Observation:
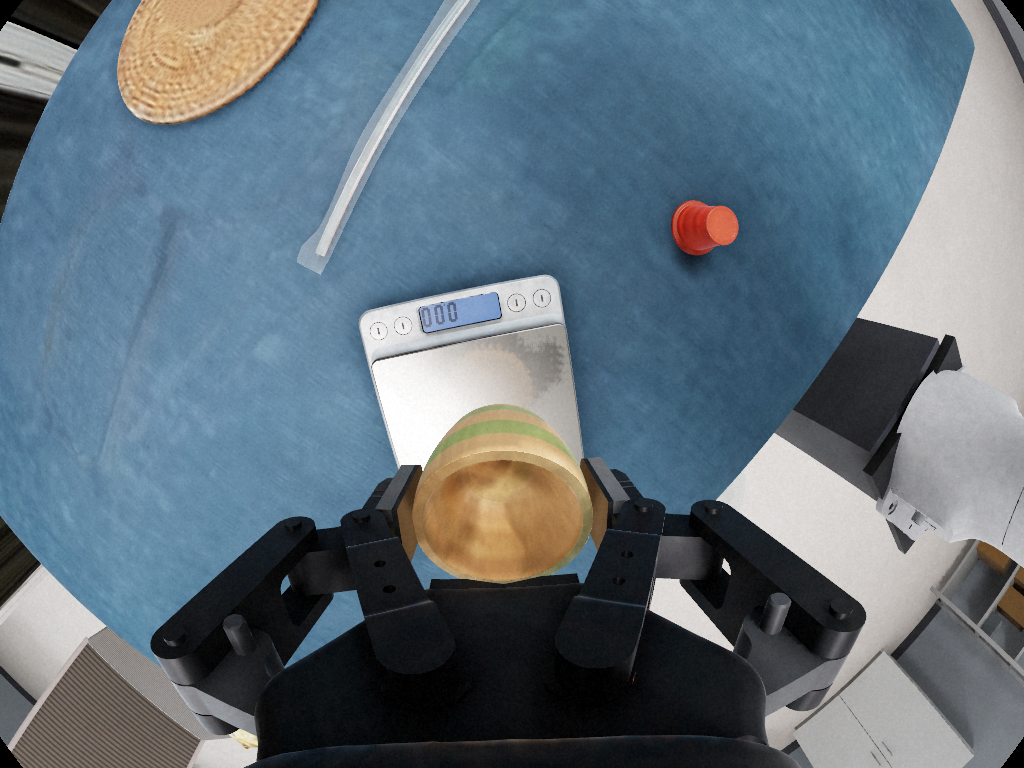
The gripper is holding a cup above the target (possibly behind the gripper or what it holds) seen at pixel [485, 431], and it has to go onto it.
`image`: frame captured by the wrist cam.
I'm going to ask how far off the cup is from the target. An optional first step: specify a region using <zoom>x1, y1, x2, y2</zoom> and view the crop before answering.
<zoom>260, 120, 710, 570</zoom>
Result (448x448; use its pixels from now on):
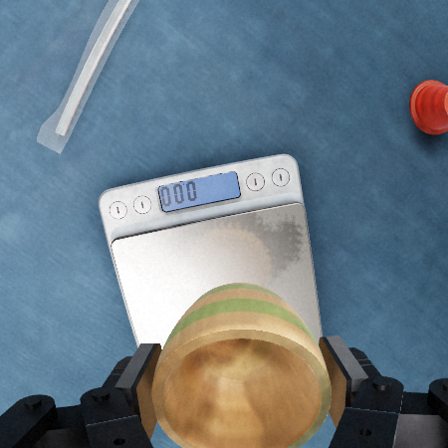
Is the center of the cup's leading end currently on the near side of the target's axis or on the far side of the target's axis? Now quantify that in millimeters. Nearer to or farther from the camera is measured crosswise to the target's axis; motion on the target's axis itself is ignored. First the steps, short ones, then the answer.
Leading end at [240, 333], target at [224, 310]
Gap along the axis ≈ 45.8 mm
Pushed straight on, it lands at [233, 295]
Its miss has a component of 14.0 px to the near side
Scale that way ≈ 1.81 px/mm
Offset = 14.0 / 1.81 = 7.7 mm
Final answer: Near side, 7.7 mm
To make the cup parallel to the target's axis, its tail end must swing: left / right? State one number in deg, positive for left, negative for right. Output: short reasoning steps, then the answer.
Leading end at [240, 333]
30 mm back along its center line: [241, 377]
If it were straight, that would be at [246, 370]
The difference has a component of 5.9 px left
At about 2.86 px/mm, that's 5.9 / 2.86 = 2.1 mm
Its tail end leans asin(2.1 / 30) = 4° that way, so its leading end points right
Final answer: -4
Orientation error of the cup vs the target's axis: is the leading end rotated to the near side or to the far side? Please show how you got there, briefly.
If it were straight, the cup would be seen about 26° from end-on
It's seen about 31° from end-on
Its tail end leans 31 - 26 = 5° to the far side, so its leading end points to the near side
Final answer: Near side
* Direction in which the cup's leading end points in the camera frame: [-0.04, -0.37, 0.93]
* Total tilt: 6°
